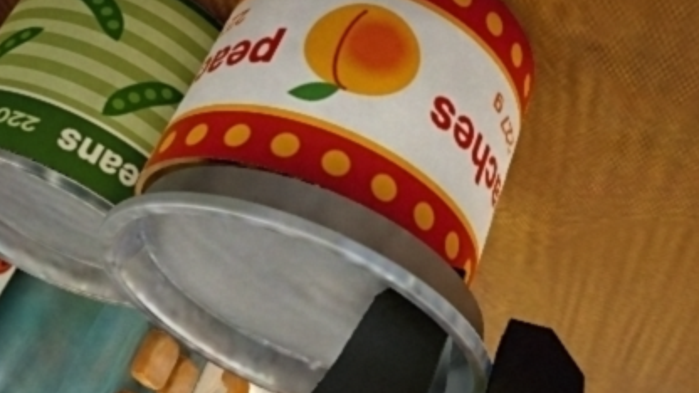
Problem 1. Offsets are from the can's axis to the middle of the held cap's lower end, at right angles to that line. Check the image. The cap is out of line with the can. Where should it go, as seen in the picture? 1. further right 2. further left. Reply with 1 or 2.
2
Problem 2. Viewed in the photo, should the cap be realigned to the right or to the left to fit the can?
Left
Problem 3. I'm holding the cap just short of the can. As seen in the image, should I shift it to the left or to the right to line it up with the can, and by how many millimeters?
To the left, 3.5 mm
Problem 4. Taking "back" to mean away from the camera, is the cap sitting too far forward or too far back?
too far forward
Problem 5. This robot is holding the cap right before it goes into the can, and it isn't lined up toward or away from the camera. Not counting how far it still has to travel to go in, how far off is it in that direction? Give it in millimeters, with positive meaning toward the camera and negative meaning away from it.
+16.4 mm
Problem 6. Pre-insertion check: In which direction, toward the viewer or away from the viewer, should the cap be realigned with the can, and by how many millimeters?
Away from the viewer, 16.4 mm
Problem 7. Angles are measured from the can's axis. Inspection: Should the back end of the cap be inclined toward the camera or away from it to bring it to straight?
The back end should be inclined 3° away from the camera.
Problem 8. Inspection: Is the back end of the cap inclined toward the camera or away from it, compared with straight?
The back end is inclined 3° toward the camera.
